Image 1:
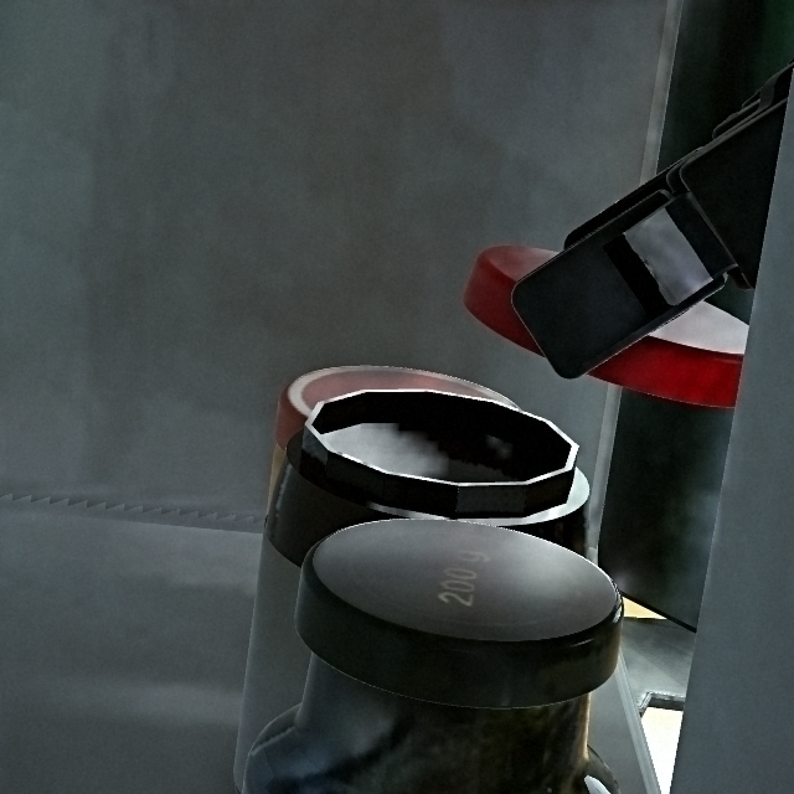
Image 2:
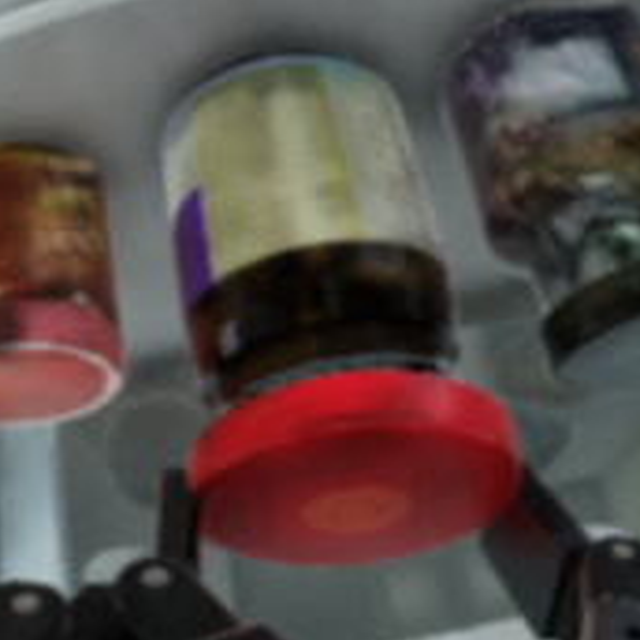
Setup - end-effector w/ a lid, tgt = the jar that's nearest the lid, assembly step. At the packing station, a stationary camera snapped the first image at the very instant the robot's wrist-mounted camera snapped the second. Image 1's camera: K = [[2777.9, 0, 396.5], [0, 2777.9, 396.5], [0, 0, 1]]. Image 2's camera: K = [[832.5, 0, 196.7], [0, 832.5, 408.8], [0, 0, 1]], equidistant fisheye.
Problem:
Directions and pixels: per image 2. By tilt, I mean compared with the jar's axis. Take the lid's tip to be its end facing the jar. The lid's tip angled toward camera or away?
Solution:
away

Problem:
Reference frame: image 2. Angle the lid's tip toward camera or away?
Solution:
toward

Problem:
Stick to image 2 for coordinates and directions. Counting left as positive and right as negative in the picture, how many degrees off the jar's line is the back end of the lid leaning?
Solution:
4°

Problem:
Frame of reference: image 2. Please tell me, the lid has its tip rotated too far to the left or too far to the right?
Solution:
Too far to the right.

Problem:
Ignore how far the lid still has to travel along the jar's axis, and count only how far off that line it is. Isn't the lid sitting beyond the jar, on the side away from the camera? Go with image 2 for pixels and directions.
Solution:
No
